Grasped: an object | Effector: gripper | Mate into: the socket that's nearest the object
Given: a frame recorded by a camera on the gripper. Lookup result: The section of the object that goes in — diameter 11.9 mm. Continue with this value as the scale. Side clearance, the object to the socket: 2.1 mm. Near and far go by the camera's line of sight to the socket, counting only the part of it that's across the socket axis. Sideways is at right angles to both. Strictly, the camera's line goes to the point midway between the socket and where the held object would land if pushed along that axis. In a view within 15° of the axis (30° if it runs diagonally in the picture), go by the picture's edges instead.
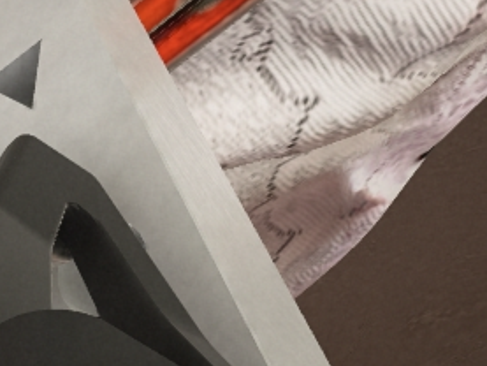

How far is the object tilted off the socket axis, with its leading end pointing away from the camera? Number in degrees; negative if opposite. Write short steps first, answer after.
If it were straight, the object would be seen about 39° from end-on
It's seen about 47° from end-on
Its back end leans 47 - 39 = 8° away from the camera, so its leading end points towards the camera
So: -8
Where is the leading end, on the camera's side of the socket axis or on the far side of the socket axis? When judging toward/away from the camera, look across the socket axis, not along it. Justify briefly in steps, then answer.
Leading end at (65, 247), socket at (101, 267)
Gap along the axis ≈ 12.0 mm
Pushed straight in, it lands at (107, 272)
Its miss has a component of 8.1 px towards the camera
Scale that way ≈ 5.22 px/mm
Offset = 8.1 / 5.22 = 1.6 mm
So: Camera's side
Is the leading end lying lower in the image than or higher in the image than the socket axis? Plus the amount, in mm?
Lower, 0.3 mm
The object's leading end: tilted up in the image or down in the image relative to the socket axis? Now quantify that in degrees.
Up, 7°
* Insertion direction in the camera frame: [0.60, 0.37, 0.71]
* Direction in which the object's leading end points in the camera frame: [0.73, 0.30, 0.61]
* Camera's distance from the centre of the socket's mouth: 18.7 cm
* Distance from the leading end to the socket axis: 1.6 mm
